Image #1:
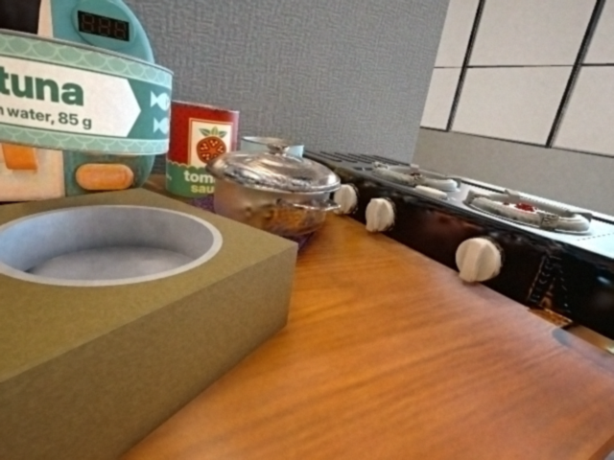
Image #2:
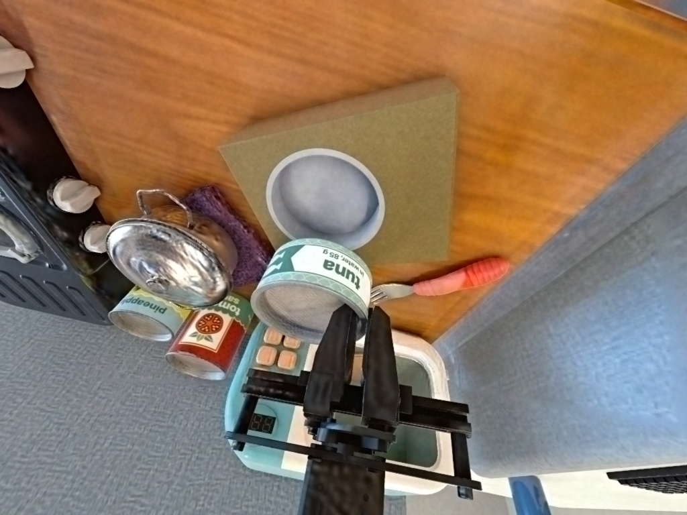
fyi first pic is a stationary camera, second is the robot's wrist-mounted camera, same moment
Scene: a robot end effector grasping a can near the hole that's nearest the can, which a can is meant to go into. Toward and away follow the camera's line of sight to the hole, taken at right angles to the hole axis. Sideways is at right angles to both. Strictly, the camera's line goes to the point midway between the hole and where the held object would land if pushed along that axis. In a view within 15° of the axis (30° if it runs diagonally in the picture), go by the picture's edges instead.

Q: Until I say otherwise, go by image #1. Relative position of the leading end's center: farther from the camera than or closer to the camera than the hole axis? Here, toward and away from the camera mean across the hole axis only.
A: Farther
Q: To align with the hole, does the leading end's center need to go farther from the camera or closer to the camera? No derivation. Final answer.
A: Closer
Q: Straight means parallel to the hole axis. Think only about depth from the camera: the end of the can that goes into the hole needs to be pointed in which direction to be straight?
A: Away from the camera
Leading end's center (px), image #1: (80, 143)
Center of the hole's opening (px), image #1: (116, 235)
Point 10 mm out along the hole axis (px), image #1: (115, 208)
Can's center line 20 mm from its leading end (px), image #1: (78, 88)
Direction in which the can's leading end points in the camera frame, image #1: [-0.14, 0.96, 0.26]
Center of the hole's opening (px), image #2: (324, 209)
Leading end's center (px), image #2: (321, 275)
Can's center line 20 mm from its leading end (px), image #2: (313, 301)
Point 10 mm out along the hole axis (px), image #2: (321, 218)
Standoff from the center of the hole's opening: 28 mm
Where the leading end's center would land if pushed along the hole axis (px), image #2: (329, 246)
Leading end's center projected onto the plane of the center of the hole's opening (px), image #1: (84, 211)
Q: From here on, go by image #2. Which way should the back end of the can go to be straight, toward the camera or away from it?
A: Toward the camera, by 3°.
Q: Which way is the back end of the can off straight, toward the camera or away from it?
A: Away from the camera, by 3°.
